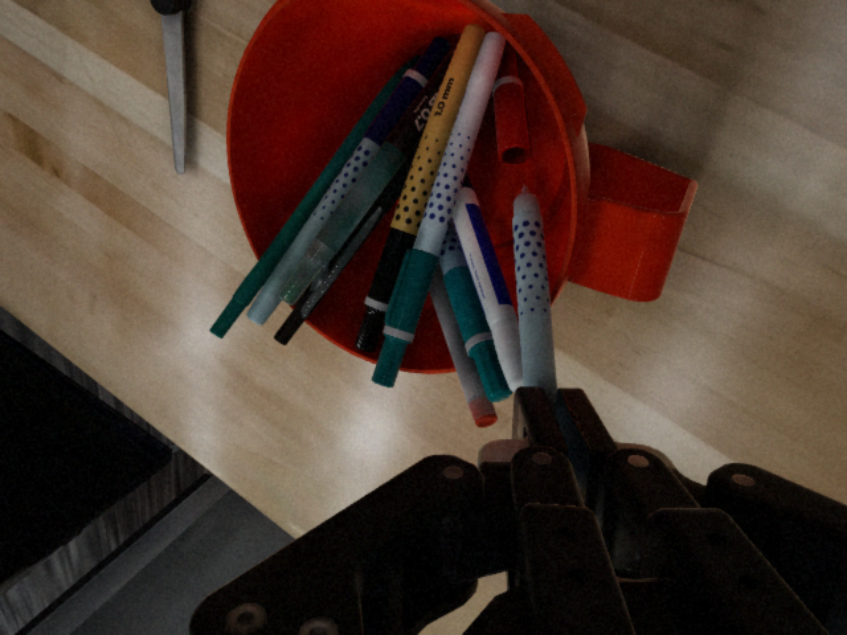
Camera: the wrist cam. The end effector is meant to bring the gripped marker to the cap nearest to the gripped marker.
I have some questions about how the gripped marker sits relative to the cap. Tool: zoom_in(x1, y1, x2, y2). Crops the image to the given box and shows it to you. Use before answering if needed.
zoom_in(430, 120, 620, 310)
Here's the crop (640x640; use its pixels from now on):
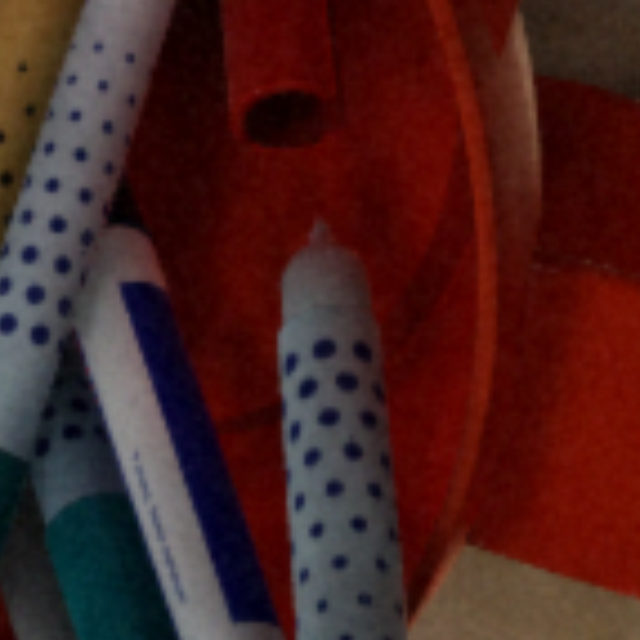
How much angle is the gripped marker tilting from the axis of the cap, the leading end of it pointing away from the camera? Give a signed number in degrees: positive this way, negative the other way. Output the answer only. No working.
3.5
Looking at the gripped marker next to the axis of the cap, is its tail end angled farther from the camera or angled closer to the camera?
closer
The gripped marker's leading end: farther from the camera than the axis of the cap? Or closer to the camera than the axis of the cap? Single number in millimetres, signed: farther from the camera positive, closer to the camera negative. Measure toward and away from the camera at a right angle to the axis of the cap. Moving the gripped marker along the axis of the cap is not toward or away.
-2.5
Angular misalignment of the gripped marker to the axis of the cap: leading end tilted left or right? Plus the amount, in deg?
1.2° right
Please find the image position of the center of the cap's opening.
[286, 120]
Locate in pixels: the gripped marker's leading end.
[320, 219]
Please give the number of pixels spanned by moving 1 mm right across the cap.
9.5
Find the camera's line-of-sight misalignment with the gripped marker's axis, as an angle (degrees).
49.3
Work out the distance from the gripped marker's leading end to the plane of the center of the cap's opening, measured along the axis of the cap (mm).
15.5
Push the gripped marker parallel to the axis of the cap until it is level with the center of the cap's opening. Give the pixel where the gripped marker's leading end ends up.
[307, 101]
